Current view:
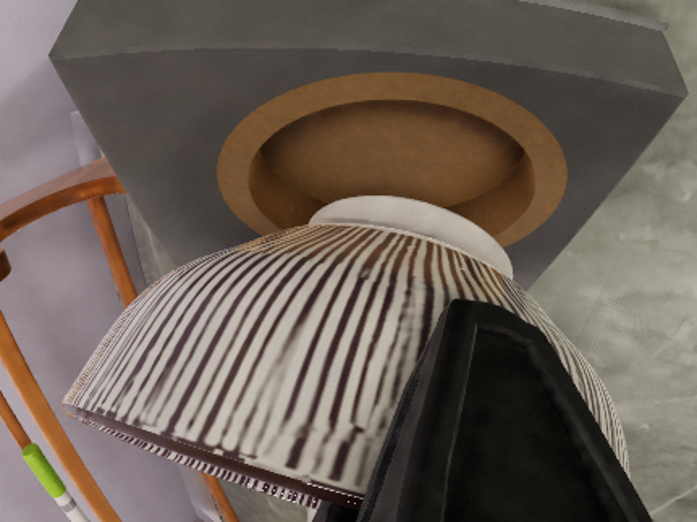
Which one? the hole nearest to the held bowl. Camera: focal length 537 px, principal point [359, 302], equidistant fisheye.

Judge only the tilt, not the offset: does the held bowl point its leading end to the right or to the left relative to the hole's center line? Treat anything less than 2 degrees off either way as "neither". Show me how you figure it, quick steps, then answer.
Leading end at [408, 258]
50 mm back along its center line: [350, 467]
If it were straight, that would be at [406, 476]
The difference has a component of 55.5 px to the left
At about 4.85 px/mm, that's 55.5 / 4.85 = 11.4 mm
Its tail end leans asin(11.4 / 50) = 13° that way, so its leading end points to the right
So: Right
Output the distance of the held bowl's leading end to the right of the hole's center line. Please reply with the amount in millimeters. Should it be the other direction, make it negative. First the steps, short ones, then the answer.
Leading end at [408, 258], hole at [391, 195]
Gap along the axis ≈ 21.6 mm
Pushed straight in, it lands at [408, 181]
Its miss has a component of 16.2 px to the right
Scale that way ≈ 3.87 px/mm
Offset = 16.2 / 3.87 = 4.2 mm
So: +4.2
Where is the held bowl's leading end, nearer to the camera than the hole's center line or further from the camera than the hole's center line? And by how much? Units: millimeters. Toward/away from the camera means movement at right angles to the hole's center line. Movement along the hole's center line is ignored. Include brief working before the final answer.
Leading end at [408, 258], hole at [391, 195]
Gap along the axis ≈ 21.6 mm
Pushed straight in, it lands at [408, 181]
Its miss has a component of 14.5 px nearer to the camera
Scale that way ≈ 2.08 px/mm
Offset = 14.5 / 2.08 = 7.0 mm
So: Nearer, 7.0 mm
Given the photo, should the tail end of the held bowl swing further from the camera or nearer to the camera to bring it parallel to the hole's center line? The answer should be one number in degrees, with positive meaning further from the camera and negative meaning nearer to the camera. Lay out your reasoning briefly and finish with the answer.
If it were straight, the held bowl would be seen about 65° from end-on
It's seen about 61° from end-on
Its tail end leans 65 - 61 = 4° nearer to the camera, so its leading end points further from the camera
So: +4
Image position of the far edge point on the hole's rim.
[393, 257]
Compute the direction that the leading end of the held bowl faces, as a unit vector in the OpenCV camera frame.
[0.27, -0.88, 0.39]
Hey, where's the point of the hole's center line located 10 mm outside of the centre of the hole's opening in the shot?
[391, 229]
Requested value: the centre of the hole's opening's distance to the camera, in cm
14.3 cm
